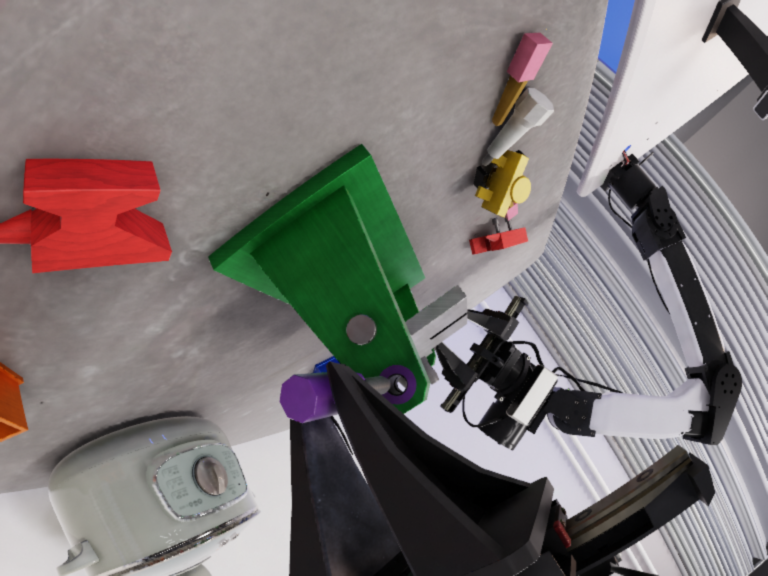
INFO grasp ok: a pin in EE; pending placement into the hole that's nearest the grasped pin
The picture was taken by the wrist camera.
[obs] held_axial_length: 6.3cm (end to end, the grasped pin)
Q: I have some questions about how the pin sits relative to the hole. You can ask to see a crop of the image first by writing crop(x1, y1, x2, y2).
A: crop(340, 340, 440, 440)
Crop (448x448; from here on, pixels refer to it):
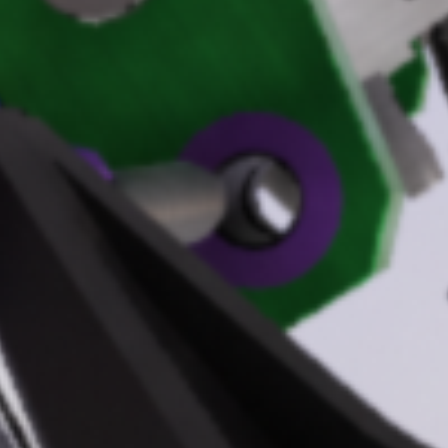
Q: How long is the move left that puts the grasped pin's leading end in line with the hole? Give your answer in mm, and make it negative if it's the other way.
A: -4
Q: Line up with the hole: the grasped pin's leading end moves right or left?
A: right
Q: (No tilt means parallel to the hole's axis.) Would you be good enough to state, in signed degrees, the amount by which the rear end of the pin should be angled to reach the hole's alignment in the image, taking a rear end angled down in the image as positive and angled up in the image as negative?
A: -4°
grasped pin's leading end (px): [200, 199]
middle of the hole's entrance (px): [254, 200]
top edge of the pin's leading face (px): [199, 165]
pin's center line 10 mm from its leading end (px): [156, 207]
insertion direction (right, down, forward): [0.23, 0.23, 0.95]
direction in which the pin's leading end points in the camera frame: [0.42, 0.15, 0.90]
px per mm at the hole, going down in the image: 9.9
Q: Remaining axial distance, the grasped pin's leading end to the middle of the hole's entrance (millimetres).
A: Unclear when looking along the axis: probably 0 to 16 mm. A look from the side would help.
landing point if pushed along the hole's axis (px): [210, 198]
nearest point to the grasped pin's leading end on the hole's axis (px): [245, 201]
